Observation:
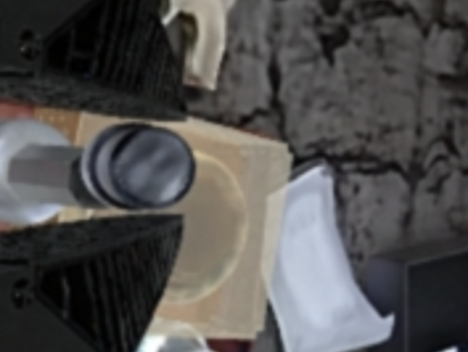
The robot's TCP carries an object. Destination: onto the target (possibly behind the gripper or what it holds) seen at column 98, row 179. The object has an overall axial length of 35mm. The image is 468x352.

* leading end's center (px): [126, 165]
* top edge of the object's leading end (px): [131, 123]
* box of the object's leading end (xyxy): [81, 123, 170, 207]
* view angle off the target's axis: 31 degrees
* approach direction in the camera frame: [-0.80, -0.05, 0.60]
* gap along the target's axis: 8 mm
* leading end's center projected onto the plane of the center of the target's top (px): [108, 164]
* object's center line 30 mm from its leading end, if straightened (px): [202, 171]

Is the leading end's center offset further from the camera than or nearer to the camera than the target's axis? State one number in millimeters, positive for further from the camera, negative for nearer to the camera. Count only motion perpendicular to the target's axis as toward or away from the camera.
2

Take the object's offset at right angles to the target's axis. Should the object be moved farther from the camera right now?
No

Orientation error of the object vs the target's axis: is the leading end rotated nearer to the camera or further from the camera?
further

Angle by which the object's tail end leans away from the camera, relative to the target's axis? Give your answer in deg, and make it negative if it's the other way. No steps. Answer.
-23
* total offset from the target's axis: 5 mm
